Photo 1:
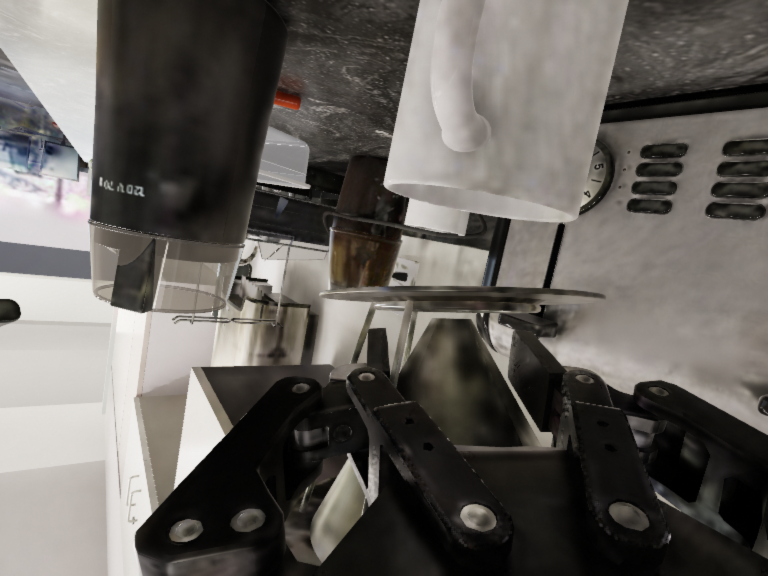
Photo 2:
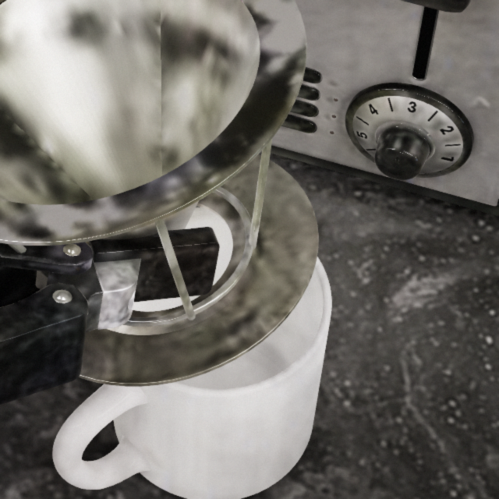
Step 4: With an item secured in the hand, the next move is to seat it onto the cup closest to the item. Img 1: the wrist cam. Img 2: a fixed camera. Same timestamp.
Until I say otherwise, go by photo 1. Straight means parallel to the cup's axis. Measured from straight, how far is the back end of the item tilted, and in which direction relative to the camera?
9°, toward the camera
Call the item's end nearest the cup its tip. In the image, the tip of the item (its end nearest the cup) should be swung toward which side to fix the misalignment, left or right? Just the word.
right
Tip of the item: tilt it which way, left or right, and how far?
12° to the right
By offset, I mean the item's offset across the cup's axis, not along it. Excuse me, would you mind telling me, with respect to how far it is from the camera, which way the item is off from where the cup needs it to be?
Too near the camera
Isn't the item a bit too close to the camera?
Yes
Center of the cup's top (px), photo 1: (476, 204)
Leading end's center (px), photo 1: (454, 296)
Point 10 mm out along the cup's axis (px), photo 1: (470, 228)
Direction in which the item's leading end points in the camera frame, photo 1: [0.02, -1.00, 0.07]
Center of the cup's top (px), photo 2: (217, 295)
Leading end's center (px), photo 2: (163, 258)
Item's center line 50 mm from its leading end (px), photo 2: (123, 150)
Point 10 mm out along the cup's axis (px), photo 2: (218, 279)
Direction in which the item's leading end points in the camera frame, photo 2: [0.20, 0.64, 0.74]
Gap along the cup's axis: 36.9 mm
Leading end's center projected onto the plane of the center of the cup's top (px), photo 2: (164, 321)
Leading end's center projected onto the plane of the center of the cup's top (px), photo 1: (476, 197)
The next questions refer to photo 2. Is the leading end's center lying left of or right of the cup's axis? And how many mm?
Left, 18.0 mm
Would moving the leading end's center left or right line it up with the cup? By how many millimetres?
Right, 18.0 mm
